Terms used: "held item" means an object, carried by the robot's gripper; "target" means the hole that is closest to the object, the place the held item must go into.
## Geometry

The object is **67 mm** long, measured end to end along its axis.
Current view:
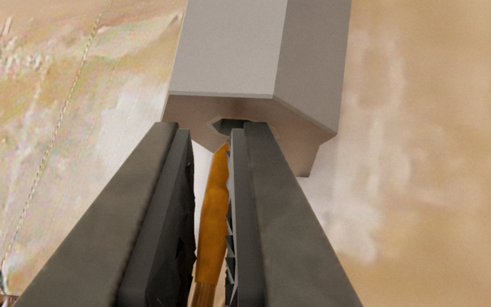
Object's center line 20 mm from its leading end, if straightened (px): (214, 232)
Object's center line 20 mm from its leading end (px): (215, 229)
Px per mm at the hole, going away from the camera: 1.6
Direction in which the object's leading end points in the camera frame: [0.14, -0.89, 0.44]
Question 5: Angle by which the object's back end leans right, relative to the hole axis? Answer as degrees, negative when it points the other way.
0.1
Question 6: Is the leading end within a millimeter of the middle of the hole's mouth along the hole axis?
Yes
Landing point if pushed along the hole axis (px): (231, 134)
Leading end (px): (231, 136)
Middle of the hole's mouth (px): (242, 130)
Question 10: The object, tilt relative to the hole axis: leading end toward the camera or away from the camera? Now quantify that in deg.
9.9° away
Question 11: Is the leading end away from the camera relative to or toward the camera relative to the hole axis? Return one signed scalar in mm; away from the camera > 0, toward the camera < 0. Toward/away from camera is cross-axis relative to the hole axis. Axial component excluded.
3.6
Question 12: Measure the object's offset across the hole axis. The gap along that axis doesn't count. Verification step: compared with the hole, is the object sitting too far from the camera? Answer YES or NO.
YES
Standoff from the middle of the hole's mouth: 0.4 mm
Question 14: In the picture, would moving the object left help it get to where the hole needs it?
No
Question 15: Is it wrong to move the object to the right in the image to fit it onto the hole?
No
